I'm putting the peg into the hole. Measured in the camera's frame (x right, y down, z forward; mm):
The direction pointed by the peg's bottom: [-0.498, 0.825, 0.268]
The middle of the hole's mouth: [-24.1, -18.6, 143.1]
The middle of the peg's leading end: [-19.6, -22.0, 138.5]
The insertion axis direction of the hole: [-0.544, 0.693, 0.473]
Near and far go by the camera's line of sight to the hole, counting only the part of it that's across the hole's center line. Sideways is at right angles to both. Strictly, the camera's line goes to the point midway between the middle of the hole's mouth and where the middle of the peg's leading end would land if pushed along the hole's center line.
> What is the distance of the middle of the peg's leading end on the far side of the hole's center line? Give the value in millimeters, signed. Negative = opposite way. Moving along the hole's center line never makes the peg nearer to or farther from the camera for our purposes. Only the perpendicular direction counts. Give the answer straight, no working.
-1.8

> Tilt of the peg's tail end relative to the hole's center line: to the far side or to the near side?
far side

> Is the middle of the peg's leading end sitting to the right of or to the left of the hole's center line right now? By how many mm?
right, 1.0 mm
